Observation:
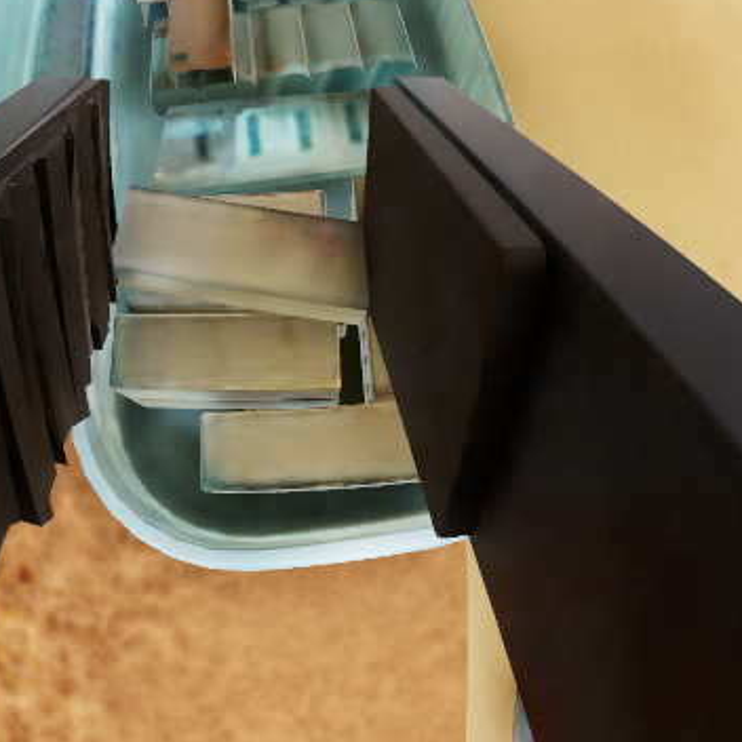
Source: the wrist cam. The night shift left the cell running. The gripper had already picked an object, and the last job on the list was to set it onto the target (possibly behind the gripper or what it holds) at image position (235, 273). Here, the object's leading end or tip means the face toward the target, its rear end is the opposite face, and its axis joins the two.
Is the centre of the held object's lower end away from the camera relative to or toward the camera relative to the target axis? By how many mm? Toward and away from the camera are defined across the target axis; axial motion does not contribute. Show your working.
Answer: Leading end at (243,265), target at (235,273)
Gap along the axis ≈ 8.0 mm
Pushed straight on, it lands at (249,283)
Its miss has a component of 14.6 px toward the camera
Scale that way ≈ 6.36 px/mm
Offset = 14.6 / 6.36 = 2.3 mm
Final answer: 2.3 mm toward
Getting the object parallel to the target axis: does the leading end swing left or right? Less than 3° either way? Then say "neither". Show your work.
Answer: Leading end at (243,265)
10 mm back along its center line: (243,235)
If it were straight, that would be at (233,237)
The difference has a component of 10.0 px right
At about 8.21 px/mm, that's 10.0 / 8.21 = 1.2 mm
Its rear end leans asin(1.2 / 10) = 7° that way, so its leading end points left
Final answer: right
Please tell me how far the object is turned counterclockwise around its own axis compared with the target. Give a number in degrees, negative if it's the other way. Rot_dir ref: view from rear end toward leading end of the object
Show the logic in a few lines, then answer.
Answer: Across its leading end, its midline runs from (125,244) to (363,283)
Matched to the target, that would run from (122,261) to (364,265)
So it's rolled about 9° clockwise
Final answer: -9
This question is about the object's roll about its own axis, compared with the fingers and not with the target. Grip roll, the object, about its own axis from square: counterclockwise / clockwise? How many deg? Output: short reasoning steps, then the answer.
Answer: Across its leading end, its midline runs from (125,244) to (363,283)
Square in the fingers, that would run from (122,263) to (364,263)
So it's rolled about 10° clockwise
Final answer: 10° clockwise
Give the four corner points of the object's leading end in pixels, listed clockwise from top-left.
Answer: (136,206), (368,243), (359,325), (115,283)
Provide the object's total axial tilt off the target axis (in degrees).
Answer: 7
